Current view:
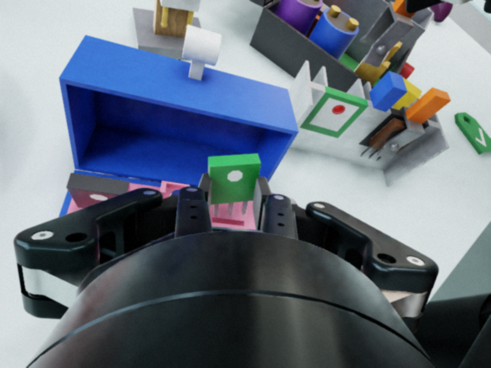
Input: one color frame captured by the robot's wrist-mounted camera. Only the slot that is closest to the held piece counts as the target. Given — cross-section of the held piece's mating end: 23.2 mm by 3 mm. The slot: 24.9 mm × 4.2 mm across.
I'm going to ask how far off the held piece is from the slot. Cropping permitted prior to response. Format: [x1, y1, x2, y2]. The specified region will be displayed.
[200, 150, 300, 250]
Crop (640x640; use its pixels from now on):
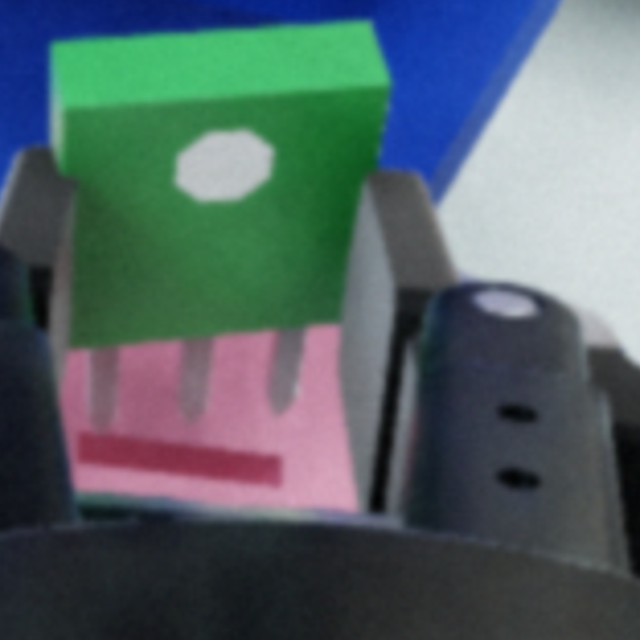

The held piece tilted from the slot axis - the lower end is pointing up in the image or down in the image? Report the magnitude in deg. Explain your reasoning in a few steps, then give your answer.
Lower end at (190, 421)
50 mm back along its center line: (219, 93)
If it were straight, that would be at (342, 206)
The difference has a component of 106.3 px up in the image
At about 9.31 px/mm, that's 106.3 / 9.31 = 11.4 mm
Its top leans asin(11.4 / 50) = 13° that way, so its lower end points down in the image
Final answer: 13° down

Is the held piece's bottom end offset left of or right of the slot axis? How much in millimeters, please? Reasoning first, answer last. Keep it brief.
Lower end at (190, 421), slot at (181, 459)
Gap along the axis ≈ 11.0 mm
Pushed straight in, it lands at (164, 458)
Its miss has a component of 17.3 px left
Scale that way ≈ 8.36 px/mm
Offset = 17.3 / 8.36 = 2.1 mm
Final answer: 2.1 mm left

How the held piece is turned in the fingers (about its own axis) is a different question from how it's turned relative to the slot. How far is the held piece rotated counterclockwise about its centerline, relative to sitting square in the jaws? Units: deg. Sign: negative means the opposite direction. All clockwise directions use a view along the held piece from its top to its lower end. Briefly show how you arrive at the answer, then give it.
Across its lower end, its midline runs from (93, 432) to (285, 411)
Square in the fingers, that would run from (92, 415) to (287, 428)
So it's rolled about 13° counterclockwise
Final answer: 13

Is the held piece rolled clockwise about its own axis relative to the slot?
no

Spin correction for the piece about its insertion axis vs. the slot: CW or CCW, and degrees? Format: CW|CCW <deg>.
CW 9

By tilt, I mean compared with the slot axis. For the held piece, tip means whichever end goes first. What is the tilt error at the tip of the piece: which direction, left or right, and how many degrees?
Right, 13°

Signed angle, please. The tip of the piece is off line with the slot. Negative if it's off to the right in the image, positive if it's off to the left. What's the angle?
-13°
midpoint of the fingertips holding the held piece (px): (213, 251)
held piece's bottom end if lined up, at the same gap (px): (207, 423)
